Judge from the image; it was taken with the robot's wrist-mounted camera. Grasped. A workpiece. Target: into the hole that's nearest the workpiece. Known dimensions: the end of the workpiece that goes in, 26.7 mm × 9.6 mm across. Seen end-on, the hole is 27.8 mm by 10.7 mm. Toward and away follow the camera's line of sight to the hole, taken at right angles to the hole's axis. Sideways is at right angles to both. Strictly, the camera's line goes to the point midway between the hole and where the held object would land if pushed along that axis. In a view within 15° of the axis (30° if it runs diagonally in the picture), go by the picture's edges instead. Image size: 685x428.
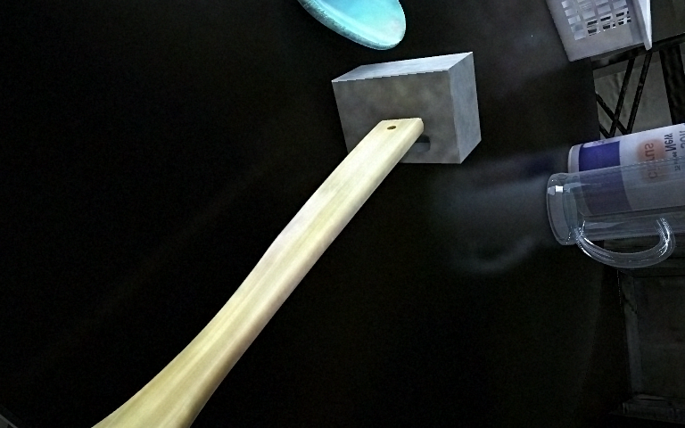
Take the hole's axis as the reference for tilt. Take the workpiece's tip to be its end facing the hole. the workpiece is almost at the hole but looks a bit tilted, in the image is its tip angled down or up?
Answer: its tip is angled up.

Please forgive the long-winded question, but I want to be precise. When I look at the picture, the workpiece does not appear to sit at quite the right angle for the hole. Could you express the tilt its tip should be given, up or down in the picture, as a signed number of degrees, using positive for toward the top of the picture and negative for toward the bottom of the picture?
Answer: -7°

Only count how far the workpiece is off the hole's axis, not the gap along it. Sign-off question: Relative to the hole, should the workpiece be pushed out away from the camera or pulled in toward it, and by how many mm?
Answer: Out away from the camera, 10.2 mm

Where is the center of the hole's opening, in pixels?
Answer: (408, 143)

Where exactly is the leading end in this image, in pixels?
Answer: (402, 125)

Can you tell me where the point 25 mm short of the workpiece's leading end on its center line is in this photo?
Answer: (384, 146)

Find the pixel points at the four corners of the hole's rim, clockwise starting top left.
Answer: (386, 135), (429, 134), (431, 151), (389, 151)

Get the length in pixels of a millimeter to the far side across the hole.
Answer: 1.4

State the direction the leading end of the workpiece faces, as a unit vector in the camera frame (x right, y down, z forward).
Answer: [0.46, -0.57, 0.68]

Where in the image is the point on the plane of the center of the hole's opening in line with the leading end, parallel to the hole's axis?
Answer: (409, 119)
